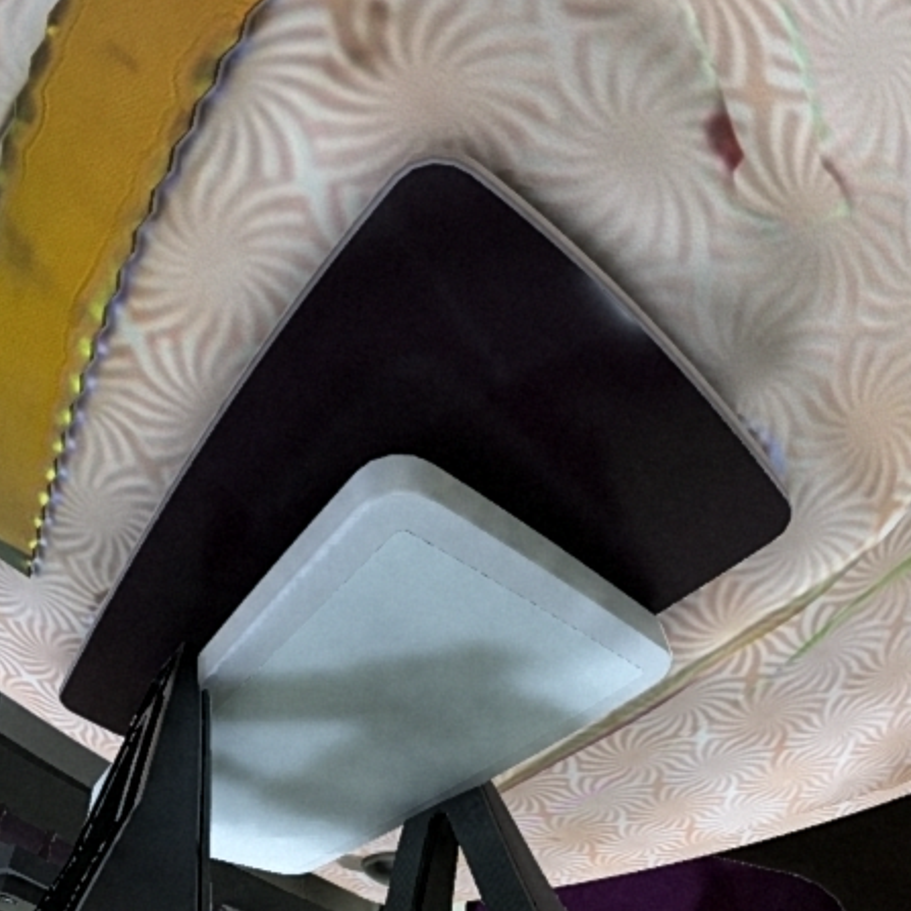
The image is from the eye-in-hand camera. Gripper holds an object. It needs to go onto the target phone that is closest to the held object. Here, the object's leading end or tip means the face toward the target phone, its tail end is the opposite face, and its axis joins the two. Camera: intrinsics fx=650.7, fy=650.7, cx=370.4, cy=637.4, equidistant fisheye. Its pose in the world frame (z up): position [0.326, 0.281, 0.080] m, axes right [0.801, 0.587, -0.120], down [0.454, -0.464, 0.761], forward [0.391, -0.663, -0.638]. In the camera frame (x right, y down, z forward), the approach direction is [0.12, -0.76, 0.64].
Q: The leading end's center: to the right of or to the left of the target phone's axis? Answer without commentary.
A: Right

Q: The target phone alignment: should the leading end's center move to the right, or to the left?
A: Left

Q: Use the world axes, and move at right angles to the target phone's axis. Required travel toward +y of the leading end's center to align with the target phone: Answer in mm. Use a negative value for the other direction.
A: 12.0

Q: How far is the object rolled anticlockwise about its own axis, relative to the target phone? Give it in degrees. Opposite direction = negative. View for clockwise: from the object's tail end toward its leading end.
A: -1

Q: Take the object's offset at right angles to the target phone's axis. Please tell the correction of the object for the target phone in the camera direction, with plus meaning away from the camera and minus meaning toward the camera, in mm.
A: -14.4 mm

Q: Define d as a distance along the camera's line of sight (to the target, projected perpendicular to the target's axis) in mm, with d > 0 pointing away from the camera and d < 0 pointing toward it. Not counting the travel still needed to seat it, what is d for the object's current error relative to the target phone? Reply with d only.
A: 14.4

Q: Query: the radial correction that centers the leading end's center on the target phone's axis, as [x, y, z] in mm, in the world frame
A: [-8.2, 12.0, 0.0]

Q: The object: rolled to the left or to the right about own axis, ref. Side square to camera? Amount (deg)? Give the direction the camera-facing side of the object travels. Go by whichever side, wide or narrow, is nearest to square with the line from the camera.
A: 33 deg right

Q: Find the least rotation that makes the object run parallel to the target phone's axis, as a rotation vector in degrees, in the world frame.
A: [4, -8, 0]

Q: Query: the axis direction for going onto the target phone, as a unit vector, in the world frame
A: [0.00, 0.00, -1.00]

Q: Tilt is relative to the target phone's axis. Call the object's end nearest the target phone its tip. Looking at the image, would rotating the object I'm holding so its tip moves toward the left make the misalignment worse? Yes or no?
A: Yes

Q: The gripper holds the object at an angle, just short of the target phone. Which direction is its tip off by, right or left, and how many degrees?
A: Left, 9 degrees
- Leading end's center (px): [323, 730]
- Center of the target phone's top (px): [331, 636]
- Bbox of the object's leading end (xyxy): [87, 431, 673, 850]
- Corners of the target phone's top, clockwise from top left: [427, 130], [811, 523], [300, 817], [50, 704]
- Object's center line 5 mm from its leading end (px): [323, 755]
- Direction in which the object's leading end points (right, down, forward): [-0.03, -0.78, 0.63]
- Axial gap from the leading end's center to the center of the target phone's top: 10.1 mm
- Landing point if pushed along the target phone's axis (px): [332, 685]
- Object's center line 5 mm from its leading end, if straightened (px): [319, 754]
